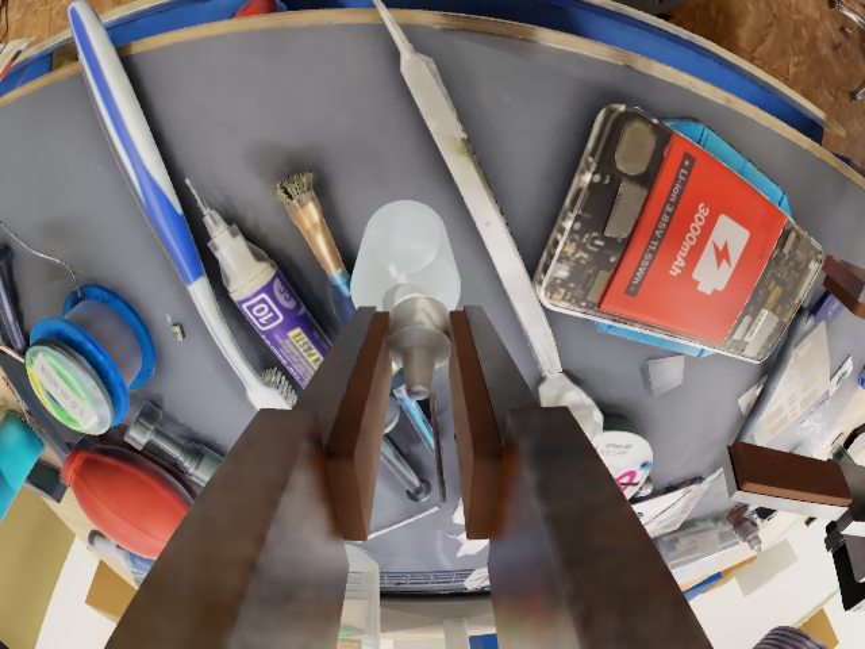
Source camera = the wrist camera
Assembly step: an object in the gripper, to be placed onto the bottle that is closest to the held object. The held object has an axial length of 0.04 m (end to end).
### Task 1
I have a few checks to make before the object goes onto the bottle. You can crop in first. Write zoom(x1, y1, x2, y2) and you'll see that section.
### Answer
zoom(320, 290, 540, 510)
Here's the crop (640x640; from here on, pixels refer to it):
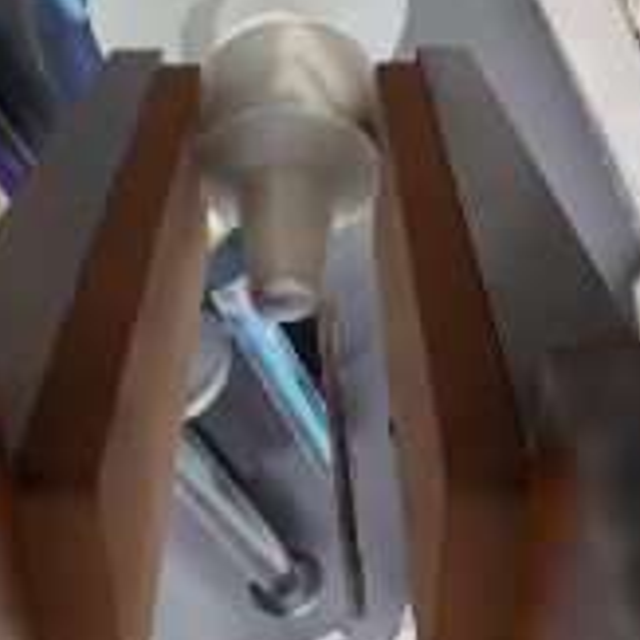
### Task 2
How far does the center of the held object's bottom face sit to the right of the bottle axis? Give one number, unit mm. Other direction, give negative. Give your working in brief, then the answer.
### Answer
Leading end at x=291, y=89, bottle at x=278, y=69
Gap along the axis ≈ 2.6 mm
Pushed straight on, it lands at x=289, y=71
Its miss has a component of 10.7 px to the right
Scale that way ≈ 13.28 px/mm
Offset = 10.7 / 13.28 = 0.8 mm
Final answer: 0.8
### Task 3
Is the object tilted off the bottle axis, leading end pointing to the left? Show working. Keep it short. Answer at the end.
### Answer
Leading end at x=291, y=89
30 mm back along its center line: x=277, y=442
If it were straight, that would be at x=320, y=388
The difference has a component of 49.0 px to the left
At about 18.61 px/mm, that's 49.0 / 18.61 = 2.6 mm
Its back end leans asin(2.6 / 30) = 5° that way, so its leading end points to the right
Final answer: no
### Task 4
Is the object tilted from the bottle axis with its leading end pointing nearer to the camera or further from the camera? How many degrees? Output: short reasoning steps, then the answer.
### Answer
If it were straight, the object would be seen about 31° from end-on
It's seen about 40° from end-on
Its back end leans 40 - 31 = 9° further from the camera, so its leading end points nearer to the camera
Final answer: 9° nearer
